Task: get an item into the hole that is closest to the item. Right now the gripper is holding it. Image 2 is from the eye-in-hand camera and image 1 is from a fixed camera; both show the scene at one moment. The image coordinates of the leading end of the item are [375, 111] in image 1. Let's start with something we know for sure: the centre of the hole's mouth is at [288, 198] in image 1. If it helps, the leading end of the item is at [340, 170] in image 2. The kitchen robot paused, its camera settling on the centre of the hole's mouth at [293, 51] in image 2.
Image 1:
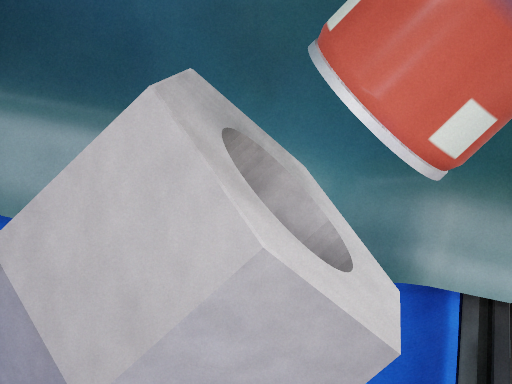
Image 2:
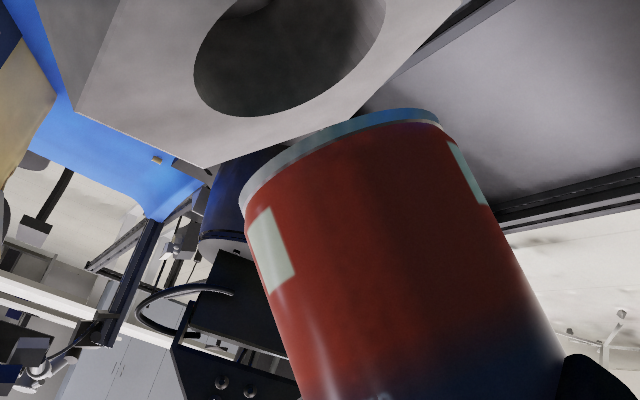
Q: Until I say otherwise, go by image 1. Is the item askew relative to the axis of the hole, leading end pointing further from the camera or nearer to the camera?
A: further
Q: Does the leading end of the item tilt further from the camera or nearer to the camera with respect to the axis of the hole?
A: further
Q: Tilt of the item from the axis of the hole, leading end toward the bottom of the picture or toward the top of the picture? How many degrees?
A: down, 2.2°
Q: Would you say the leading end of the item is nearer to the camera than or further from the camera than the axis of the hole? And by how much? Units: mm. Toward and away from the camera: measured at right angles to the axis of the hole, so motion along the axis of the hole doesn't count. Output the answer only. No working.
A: nearer, 3.5 mm
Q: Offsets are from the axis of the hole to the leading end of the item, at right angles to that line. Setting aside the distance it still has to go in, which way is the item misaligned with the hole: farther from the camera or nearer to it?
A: Nearer
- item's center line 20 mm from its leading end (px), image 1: [428, 59]
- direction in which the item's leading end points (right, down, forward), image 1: [-0.68, 0.67, 0.29]
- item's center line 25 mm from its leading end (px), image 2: [382, 267]
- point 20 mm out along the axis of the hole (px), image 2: [327, 113]
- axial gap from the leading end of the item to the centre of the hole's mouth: 34.6 mm
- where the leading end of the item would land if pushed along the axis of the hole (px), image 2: [281, 59]
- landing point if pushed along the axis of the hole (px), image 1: [282, 195]
